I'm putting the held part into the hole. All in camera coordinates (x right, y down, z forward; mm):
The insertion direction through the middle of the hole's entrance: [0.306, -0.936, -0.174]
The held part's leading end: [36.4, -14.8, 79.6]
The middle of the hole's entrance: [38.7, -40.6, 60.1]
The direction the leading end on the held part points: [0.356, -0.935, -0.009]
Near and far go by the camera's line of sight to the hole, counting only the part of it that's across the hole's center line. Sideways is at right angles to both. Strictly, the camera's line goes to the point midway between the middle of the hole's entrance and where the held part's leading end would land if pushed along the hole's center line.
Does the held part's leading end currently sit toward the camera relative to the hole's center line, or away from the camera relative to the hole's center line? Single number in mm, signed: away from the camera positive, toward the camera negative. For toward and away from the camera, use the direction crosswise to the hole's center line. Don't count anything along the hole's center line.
15.9
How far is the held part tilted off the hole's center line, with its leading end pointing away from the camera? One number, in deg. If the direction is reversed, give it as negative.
10
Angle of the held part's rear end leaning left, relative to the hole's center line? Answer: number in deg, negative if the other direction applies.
-1
